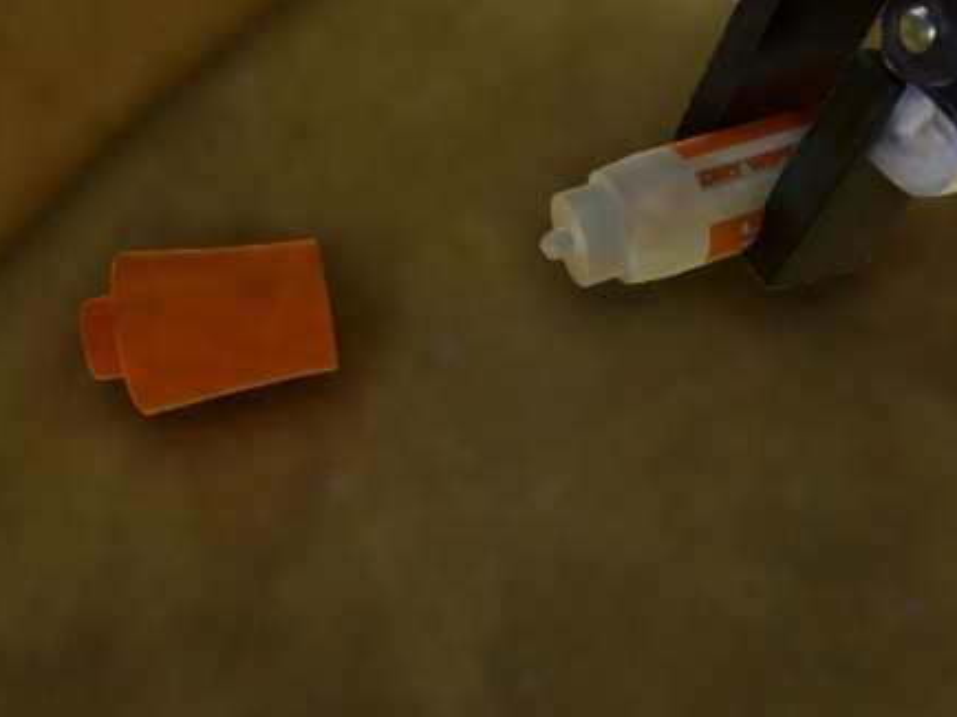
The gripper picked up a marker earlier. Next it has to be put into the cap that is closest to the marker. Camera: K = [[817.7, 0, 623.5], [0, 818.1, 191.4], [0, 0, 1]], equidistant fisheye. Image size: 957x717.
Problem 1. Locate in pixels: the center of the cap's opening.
(324, 304)
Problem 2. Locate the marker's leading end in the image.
(541, 249)
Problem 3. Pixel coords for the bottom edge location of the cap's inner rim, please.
(335, 362)
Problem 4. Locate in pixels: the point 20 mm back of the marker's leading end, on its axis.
(677, 207)
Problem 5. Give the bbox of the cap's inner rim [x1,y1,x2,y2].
[314, 245, 335, 362]
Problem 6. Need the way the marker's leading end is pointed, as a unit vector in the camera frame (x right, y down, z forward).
[-0.90, 0.26, -0.36]
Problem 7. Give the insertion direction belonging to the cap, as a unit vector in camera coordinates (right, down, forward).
[-0.89, 0.13, -0.43]
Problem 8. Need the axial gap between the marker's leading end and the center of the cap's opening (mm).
28.5
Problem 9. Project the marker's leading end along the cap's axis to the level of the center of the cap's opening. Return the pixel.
(320, 284)
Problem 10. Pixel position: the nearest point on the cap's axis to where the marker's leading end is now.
(548, 266)
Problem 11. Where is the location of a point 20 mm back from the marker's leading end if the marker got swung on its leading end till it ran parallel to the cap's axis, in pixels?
(676, 226)
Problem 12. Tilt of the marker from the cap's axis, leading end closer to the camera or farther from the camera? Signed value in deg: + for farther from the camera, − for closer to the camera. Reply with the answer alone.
4.9
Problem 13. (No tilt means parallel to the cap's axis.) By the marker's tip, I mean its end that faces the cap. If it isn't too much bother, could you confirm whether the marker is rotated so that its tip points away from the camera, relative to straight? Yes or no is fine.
Yes
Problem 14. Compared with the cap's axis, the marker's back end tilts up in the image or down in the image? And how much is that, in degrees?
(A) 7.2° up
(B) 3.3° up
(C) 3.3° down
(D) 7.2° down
A
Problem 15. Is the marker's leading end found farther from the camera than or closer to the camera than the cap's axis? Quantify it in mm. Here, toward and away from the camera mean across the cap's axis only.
Can't tell exactly from this view: probably between 2.0 mm closer and 14.0 mm farther. A closer look or another angle would help.
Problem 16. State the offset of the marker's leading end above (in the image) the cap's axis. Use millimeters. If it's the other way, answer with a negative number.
2.4
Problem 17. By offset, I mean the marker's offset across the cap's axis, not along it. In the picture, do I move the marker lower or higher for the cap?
Move it lower in the picture.
